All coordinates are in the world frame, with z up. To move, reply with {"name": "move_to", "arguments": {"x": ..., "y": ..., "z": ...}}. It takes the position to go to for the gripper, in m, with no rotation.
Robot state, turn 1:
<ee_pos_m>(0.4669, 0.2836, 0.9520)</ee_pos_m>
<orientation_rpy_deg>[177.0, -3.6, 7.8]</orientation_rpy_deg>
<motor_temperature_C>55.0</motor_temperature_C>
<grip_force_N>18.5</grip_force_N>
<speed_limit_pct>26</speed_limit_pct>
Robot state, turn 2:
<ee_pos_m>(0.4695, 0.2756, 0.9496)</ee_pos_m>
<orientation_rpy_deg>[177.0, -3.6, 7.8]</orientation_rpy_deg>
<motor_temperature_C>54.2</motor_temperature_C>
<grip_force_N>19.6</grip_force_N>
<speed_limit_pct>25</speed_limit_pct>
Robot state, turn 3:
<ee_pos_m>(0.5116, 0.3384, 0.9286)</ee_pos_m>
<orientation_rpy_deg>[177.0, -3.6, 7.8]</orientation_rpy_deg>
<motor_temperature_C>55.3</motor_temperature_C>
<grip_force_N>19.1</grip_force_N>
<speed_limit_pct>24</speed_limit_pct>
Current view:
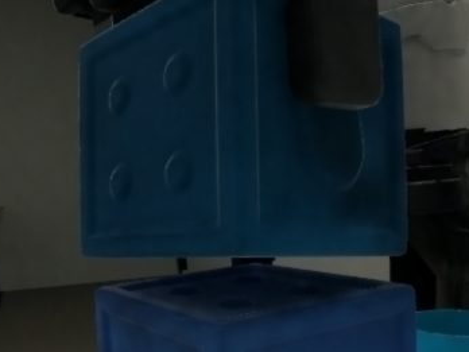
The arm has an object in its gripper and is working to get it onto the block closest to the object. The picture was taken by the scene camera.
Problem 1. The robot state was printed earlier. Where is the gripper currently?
(0.5116, 0.3384, 0.9286)

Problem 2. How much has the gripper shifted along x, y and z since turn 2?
(0.0421, 0.0628, -0.0210)
